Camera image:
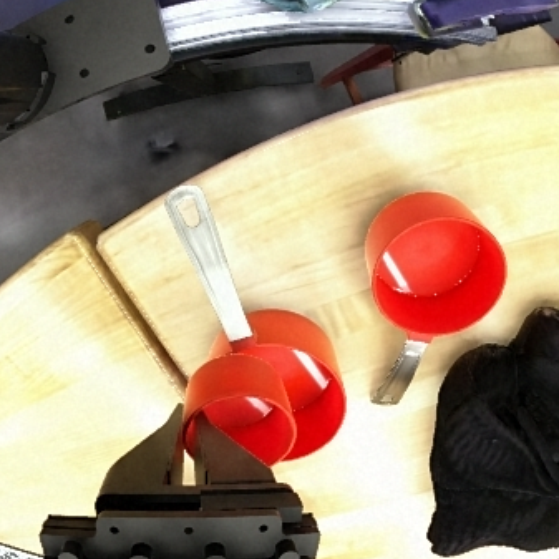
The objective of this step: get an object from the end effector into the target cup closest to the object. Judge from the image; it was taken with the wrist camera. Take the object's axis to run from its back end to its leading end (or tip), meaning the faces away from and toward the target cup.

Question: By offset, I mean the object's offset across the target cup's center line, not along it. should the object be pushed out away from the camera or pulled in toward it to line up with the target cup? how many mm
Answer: pushed out away from the camera, 18 mm

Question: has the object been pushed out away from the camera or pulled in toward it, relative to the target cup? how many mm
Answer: pulled in toward the camera, 18 mm

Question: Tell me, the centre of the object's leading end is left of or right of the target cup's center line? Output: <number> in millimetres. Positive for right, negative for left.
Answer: -21

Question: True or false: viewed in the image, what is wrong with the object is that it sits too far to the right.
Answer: False

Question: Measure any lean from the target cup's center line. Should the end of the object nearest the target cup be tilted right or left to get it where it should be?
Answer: right

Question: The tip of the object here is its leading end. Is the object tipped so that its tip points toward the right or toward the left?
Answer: Its tip points toward the left.

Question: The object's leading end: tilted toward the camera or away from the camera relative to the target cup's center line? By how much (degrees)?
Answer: 0 degrees

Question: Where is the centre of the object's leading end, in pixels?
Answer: x=234, y=392

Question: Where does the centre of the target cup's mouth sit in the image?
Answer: x=270, y=410

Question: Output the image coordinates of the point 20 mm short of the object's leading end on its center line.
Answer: x=237, y=417

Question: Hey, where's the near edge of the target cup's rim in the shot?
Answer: x=279, y=347

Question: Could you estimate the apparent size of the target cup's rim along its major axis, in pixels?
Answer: 145

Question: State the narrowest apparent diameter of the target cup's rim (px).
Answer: 113

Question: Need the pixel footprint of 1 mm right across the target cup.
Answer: 1.7

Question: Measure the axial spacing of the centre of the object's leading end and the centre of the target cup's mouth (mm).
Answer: 9

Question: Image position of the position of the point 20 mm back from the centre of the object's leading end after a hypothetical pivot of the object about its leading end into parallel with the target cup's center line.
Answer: x=230, y=417

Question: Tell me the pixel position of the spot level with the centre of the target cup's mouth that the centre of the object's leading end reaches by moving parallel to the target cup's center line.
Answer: x=236, y=382

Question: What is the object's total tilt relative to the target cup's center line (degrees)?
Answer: 10
